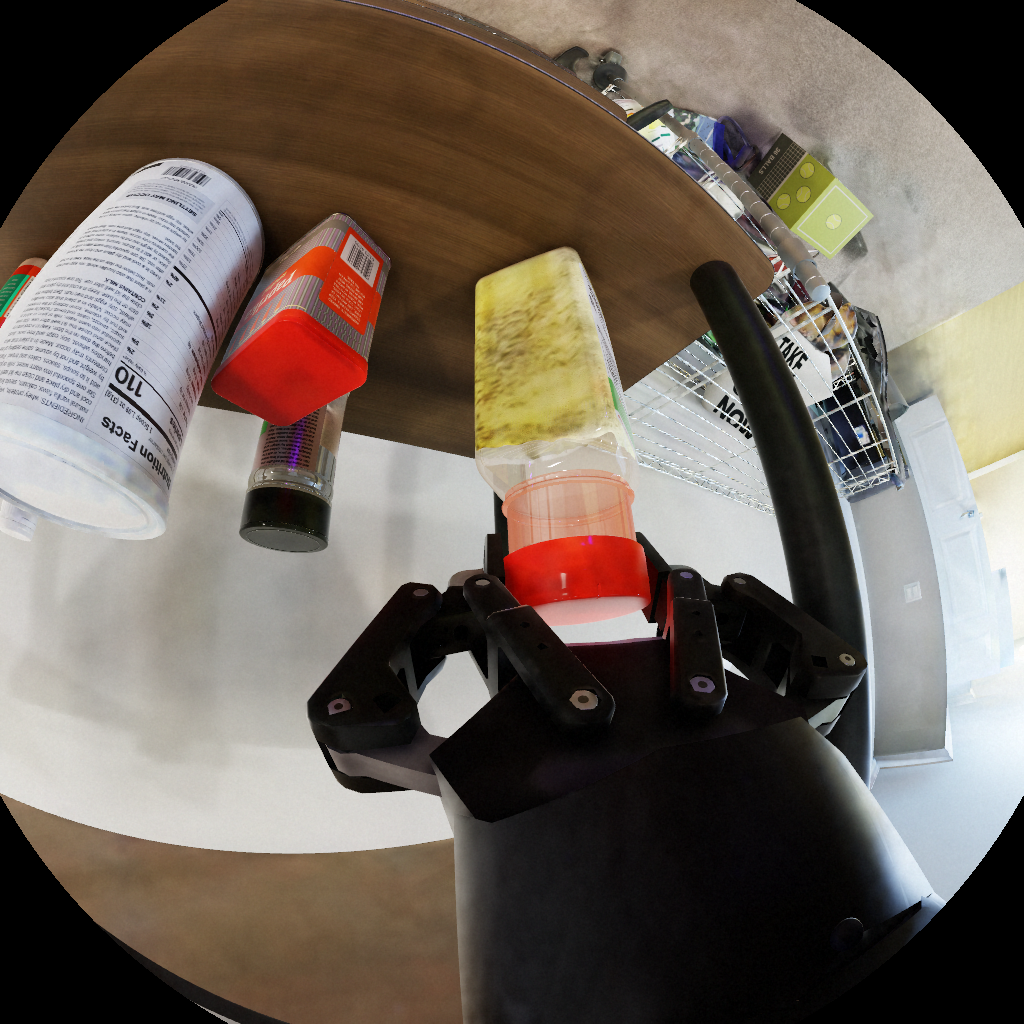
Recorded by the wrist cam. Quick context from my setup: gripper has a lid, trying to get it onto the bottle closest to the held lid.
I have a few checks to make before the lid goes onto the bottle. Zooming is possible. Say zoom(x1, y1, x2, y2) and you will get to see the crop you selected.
zoom(420, 440, 660, 680)
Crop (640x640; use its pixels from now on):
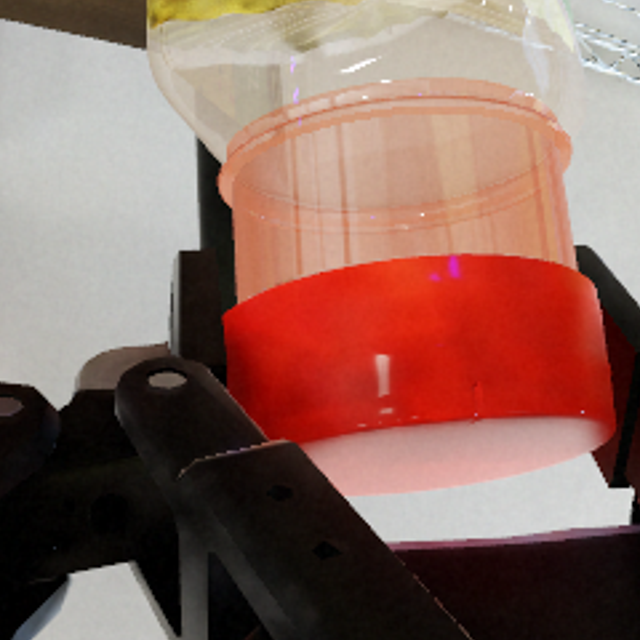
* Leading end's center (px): [404, 325]
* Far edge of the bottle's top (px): [401, 235]
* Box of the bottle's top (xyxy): [220, 106, 573, 237]
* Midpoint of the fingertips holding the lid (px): [383, 297]
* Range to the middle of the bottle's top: 15.7 cm
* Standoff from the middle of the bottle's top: 21.0 mm
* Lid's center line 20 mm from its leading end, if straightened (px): [416, 465]
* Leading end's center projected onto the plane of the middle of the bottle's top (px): [391, 187]
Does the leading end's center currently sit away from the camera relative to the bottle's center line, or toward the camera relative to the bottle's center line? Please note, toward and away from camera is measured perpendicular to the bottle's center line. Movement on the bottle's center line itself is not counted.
Away
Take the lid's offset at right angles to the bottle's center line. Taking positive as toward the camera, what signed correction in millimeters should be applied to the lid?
+2.1 mm
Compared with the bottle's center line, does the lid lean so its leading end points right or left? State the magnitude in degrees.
Left, 1 degree
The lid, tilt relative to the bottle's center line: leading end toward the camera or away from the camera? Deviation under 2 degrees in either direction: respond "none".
Away
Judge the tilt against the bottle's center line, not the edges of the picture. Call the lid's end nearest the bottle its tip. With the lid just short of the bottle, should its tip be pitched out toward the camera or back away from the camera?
Out toward the camera
